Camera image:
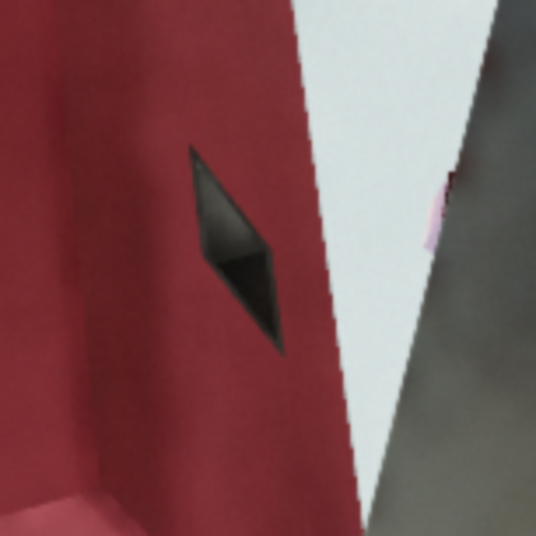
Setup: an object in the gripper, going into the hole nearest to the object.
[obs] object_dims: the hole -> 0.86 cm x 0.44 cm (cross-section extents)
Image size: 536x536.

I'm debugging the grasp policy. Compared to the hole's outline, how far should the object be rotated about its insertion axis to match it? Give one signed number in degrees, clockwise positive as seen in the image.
-11°

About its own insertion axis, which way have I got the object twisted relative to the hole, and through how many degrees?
Clockwise, through 11 degrees.

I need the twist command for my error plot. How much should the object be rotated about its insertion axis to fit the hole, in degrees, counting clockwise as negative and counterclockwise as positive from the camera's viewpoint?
11°

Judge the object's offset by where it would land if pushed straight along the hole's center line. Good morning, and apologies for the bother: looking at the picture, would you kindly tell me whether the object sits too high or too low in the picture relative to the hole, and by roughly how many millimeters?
Too low, by 2.1 mm

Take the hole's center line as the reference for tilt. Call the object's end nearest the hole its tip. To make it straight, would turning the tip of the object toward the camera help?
Yes

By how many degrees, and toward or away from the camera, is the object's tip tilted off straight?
20 degrees, away from the camera.

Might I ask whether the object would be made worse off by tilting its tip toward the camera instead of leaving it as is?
No
